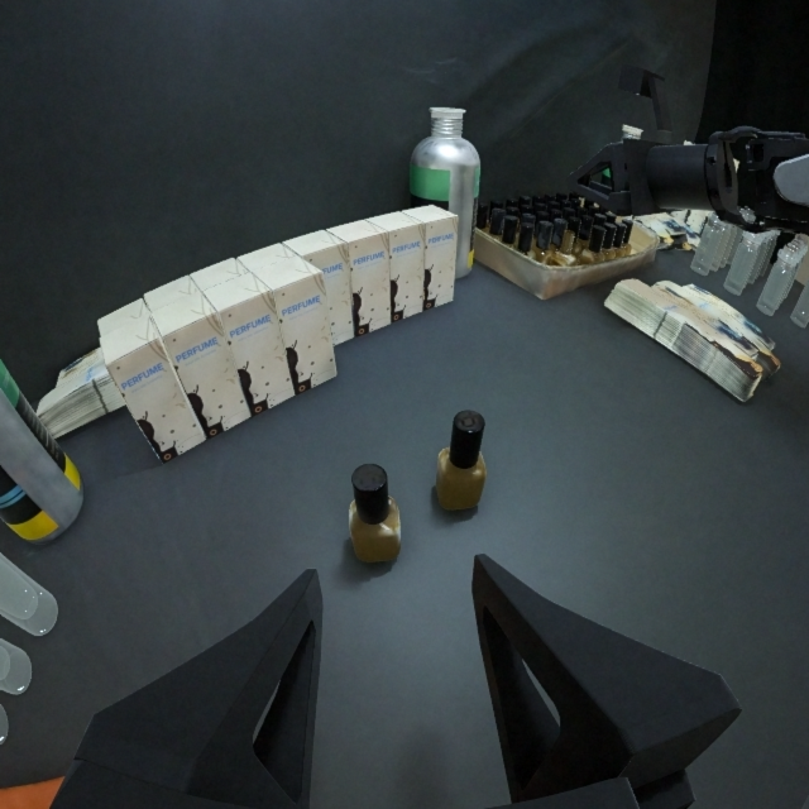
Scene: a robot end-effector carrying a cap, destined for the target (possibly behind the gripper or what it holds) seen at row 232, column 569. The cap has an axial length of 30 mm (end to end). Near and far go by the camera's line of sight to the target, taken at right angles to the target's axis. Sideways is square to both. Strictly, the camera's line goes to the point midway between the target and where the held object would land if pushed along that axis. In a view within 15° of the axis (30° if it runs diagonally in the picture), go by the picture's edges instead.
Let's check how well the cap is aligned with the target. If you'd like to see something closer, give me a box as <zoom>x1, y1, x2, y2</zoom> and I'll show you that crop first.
<zoom>510, 140, 640, 270</zoom>
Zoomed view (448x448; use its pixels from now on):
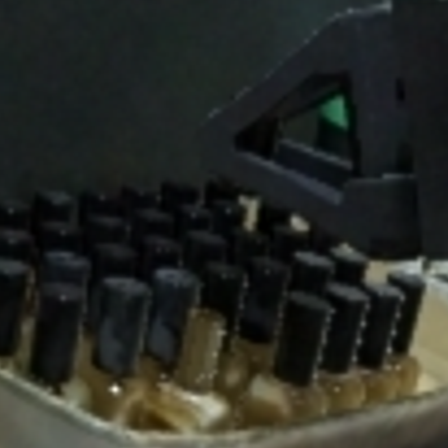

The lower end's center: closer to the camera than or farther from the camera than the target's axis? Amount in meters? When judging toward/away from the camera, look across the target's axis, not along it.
Can't tell exactly from this view: probably between 0.018 m closer and 0.001 m farther. A closer look or another angle would help.

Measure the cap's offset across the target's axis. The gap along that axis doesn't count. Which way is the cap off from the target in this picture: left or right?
right

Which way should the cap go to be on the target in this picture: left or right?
left

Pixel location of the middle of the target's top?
(207, 315)

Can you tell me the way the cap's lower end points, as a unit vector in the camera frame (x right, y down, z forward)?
[0.00, 0.69, 0.72]

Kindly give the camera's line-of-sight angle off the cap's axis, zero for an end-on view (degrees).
76°

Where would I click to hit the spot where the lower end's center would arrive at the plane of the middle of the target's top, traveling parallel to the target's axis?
(216, 321)

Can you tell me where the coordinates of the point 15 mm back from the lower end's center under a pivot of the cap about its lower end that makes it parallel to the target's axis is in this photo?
(249, 145)
